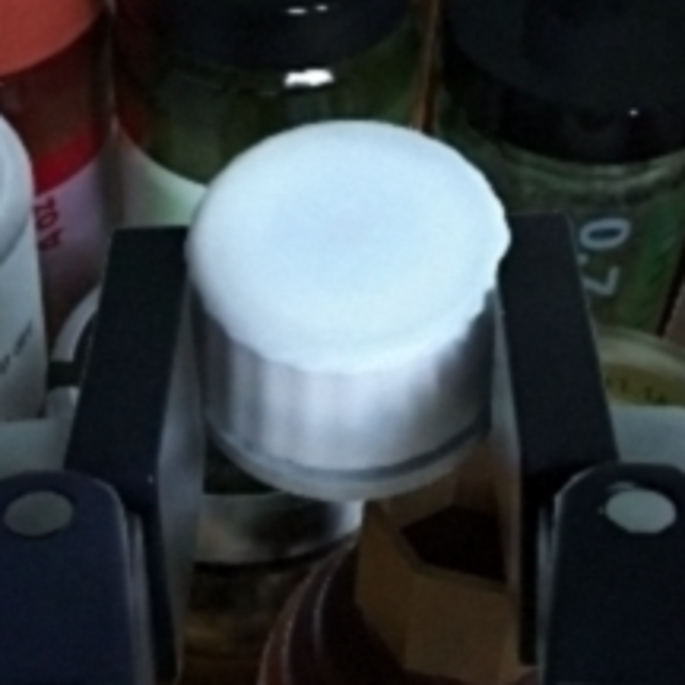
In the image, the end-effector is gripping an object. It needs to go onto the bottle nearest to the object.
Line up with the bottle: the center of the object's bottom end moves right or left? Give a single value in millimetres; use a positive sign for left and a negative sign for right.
-14.5

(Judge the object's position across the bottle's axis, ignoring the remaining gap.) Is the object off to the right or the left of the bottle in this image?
The left

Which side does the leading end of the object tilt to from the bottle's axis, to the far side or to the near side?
Far side

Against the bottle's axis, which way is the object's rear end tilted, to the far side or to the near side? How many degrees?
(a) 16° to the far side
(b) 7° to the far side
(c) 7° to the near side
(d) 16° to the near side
c

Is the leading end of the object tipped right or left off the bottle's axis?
Right

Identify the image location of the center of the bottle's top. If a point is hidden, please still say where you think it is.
[487, 491]

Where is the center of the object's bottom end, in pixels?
[349, 364]

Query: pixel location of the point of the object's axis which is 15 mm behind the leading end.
[346, 264]

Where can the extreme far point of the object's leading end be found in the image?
[367, 239]

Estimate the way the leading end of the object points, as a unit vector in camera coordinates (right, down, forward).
[0.04, 0.61, 0.79]

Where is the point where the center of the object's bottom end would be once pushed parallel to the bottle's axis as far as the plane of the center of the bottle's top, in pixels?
[341, 475]
